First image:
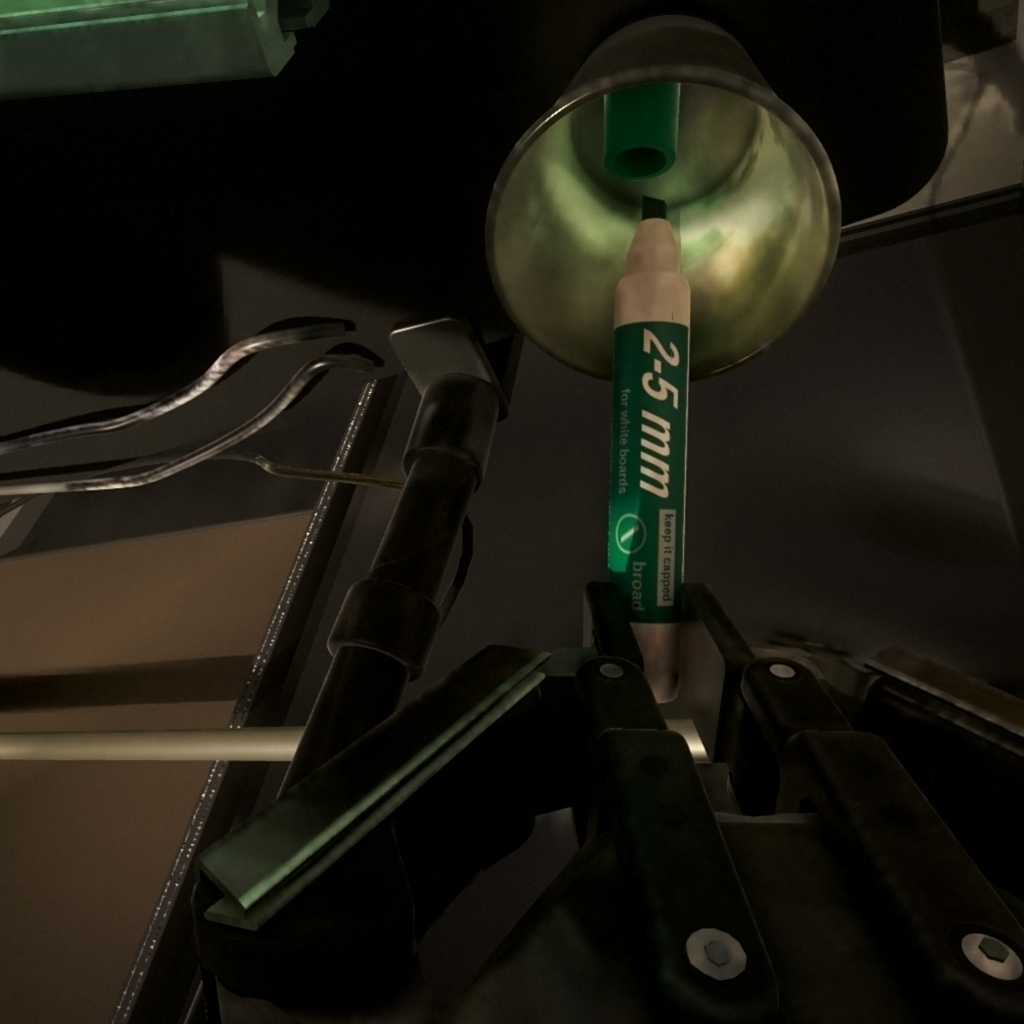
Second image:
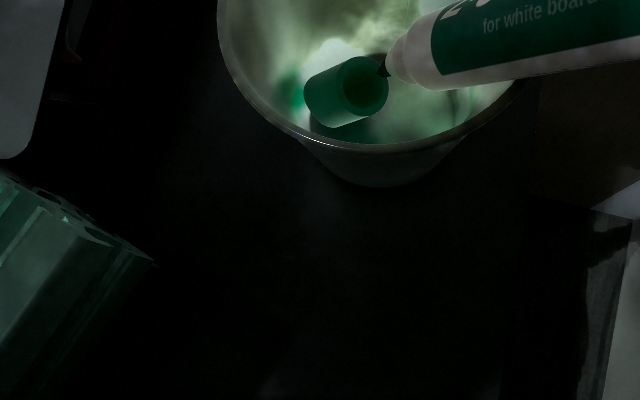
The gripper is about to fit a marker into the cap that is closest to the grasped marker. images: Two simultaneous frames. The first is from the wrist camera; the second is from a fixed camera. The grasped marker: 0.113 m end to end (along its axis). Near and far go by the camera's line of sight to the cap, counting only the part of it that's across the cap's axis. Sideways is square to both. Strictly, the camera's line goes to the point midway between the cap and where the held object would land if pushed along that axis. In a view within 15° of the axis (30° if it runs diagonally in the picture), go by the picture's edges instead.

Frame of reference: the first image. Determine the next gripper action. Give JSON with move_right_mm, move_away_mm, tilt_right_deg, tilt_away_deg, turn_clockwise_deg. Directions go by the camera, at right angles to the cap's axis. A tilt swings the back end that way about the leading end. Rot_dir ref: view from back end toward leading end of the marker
{"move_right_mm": -2.9, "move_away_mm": 1.1, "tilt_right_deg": 1, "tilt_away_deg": -4, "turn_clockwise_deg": 0}

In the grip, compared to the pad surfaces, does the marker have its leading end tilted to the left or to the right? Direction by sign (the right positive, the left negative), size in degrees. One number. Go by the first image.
0
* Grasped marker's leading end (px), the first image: [652, 196]
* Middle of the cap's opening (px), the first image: [639, 162]
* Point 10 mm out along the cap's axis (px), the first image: [639, 204]
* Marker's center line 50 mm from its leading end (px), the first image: [646, 416]
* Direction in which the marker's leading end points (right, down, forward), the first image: [0.03, -1.00, 0.01]
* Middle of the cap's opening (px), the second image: [363, 86]
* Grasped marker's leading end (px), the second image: [381, 69]
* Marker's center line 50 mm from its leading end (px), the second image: [541, 27]
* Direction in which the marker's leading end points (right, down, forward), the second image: [-0.42, -0.09, 0.90]
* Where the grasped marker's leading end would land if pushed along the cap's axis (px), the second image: [366, 75]
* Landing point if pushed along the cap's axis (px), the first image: [652, 159]
